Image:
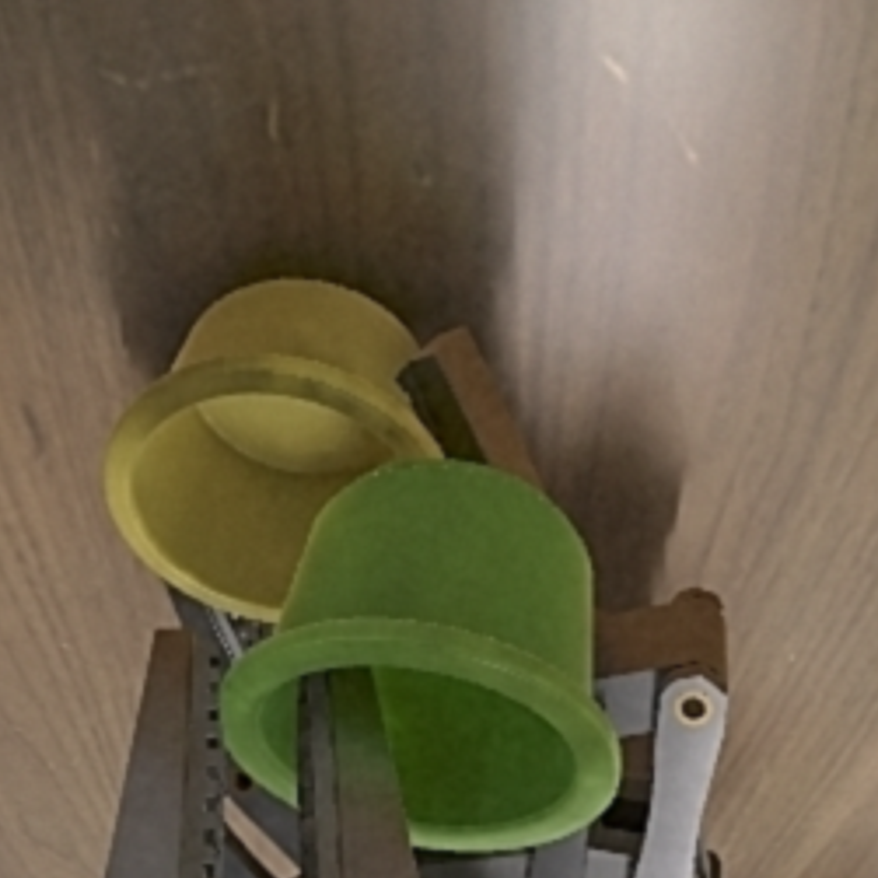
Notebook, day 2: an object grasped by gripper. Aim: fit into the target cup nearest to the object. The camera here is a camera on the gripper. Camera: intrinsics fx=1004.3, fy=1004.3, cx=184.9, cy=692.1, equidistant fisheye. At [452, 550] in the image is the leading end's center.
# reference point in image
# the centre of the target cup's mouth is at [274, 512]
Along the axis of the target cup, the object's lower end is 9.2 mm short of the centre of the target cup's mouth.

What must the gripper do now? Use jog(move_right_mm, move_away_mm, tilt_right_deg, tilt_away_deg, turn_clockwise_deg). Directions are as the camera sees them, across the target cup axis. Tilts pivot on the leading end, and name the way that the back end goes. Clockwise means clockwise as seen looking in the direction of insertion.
jog(-26.6, 6.9, 5, -4, 0)
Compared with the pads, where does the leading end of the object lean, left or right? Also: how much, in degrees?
Right, 15°
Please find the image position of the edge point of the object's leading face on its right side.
[576, 579]
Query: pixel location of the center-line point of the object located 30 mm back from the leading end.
[419, 734]
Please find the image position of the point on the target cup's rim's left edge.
[129, 494]
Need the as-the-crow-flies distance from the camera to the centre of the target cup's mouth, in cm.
15.4 cm
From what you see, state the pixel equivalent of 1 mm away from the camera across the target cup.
4.6
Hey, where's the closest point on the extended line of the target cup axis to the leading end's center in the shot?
[264, 556]
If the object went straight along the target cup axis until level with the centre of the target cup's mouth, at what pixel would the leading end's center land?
[454, 505]
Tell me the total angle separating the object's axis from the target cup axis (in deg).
6°
